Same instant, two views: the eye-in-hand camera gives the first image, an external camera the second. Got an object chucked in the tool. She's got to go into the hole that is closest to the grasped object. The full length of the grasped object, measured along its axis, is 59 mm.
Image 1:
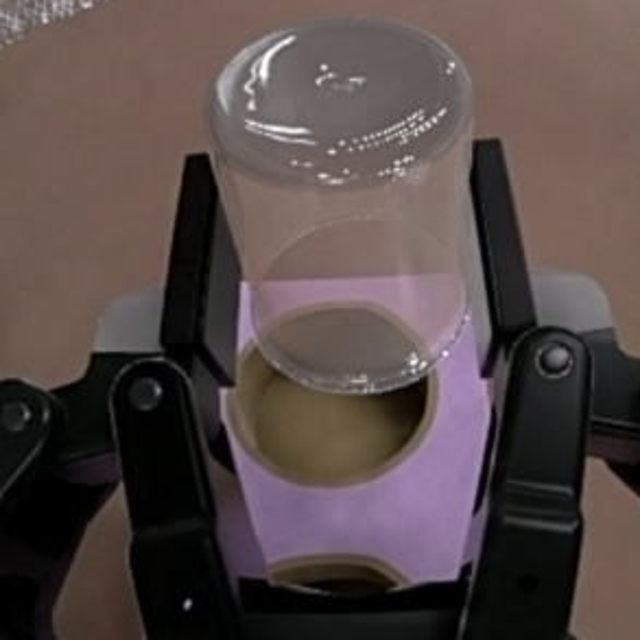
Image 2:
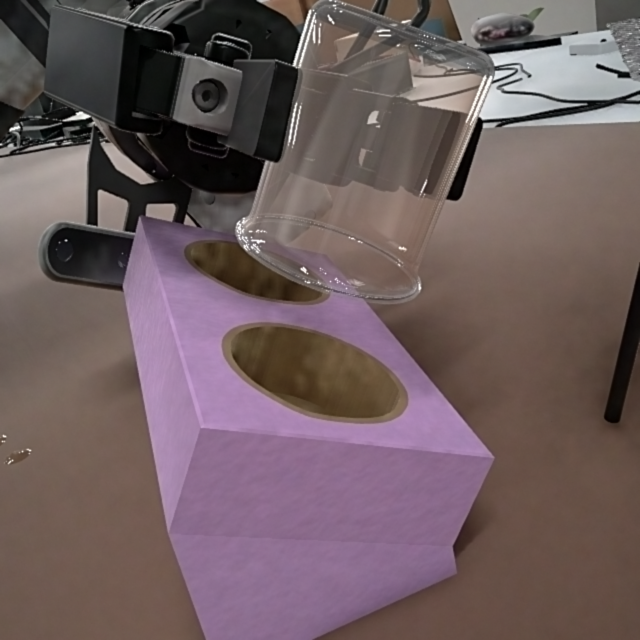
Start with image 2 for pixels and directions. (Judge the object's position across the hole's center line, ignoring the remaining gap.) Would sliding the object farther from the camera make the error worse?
No

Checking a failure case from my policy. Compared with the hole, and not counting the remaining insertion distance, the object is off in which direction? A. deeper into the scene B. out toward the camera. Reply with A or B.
B

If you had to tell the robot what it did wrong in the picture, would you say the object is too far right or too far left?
I'd say it's too far left.

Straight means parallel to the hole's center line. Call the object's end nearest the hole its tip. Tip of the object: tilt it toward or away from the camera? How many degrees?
Toward, 2°

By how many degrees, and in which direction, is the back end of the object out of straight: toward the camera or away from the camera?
2°, toward the camera
